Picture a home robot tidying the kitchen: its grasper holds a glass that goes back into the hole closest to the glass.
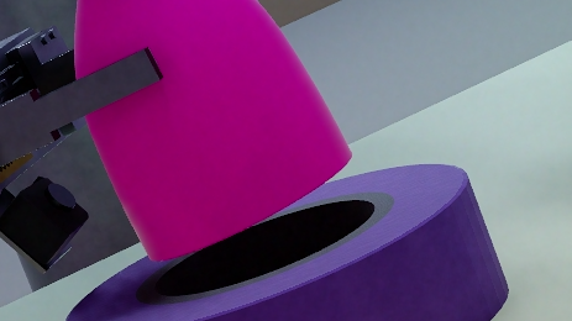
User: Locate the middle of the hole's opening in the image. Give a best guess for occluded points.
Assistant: (264, 247)
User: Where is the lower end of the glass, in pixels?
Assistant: (251, 207)
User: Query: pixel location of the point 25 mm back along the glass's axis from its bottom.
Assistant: (219, 144)
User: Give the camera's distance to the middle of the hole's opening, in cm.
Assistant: 105.0 cm
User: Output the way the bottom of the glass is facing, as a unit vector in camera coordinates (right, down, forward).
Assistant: [0.46, 0.88, 0.15]
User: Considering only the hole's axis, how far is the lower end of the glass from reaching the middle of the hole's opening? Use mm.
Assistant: 15.5 mm
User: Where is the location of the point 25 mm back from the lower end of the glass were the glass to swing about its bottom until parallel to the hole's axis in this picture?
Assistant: (226, 142)
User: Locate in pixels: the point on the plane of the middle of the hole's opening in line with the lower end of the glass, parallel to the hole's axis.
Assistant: (266, 246)
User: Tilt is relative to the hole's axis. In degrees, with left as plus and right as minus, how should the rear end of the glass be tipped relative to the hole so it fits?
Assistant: -6.5°
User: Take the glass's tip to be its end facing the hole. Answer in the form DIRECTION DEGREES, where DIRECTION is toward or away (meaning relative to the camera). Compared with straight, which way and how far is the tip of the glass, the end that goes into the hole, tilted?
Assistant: toward 2.8
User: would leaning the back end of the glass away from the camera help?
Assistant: no
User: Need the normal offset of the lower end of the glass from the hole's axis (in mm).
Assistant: 1.2
